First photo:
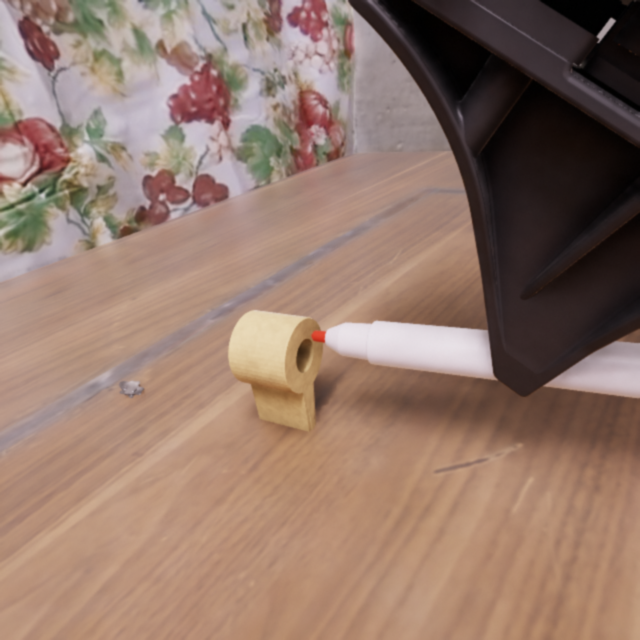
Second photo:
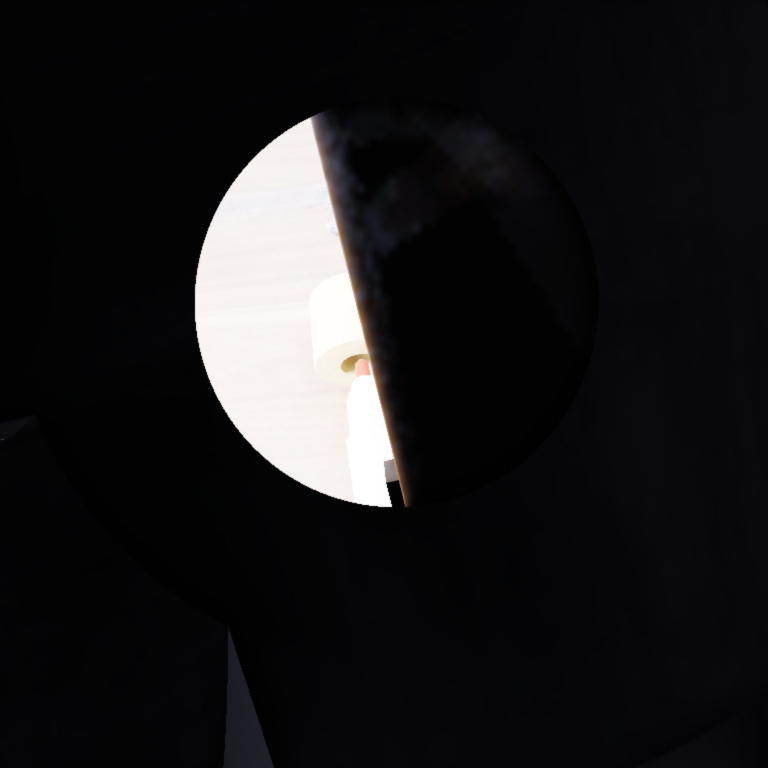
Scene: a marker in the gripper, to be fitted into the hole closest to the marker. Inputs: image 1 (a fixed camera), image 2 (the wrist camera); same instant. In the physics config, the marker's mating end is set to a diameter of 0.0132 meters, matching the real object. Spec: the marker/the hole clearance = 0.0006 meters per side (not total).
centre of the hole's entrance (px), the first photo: (305, 355)
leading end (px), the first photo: (310, 335)
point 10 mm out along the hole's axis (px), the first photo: (326, 359)
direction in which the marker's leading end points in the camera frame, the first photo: [-0.89, -0.08, 0.44]
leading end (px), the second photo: (360, 358)
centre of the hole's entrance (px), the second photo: (361, 364)
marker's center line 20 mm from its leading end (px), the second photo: (370, 414)
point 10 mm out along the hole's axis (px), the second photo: (365, 390)
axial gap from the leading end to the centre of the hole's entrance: 3 mm
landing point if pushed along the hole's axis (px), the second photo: (359, 350)
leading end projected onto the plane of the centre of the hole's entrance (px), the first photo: (303, 334)
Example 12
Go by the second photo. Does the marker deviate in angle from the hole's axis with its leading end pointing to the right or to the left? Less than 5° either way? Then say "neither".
neither
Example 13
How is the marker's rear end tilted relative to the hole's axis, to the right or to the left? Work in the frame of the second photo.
right
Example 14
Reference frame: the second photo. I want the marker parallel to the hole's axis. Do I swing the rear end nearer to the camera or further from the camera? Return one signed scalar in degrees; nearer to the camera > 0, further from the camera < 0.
-1.4
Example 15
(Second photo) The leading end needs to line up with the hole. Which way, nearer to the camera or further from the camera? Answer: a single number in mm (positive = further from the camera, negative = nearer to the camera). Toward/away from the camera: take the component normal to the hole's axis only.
+10
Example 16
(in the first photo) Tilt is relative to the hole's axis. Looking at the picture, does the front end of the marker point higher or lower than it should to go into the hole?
lower
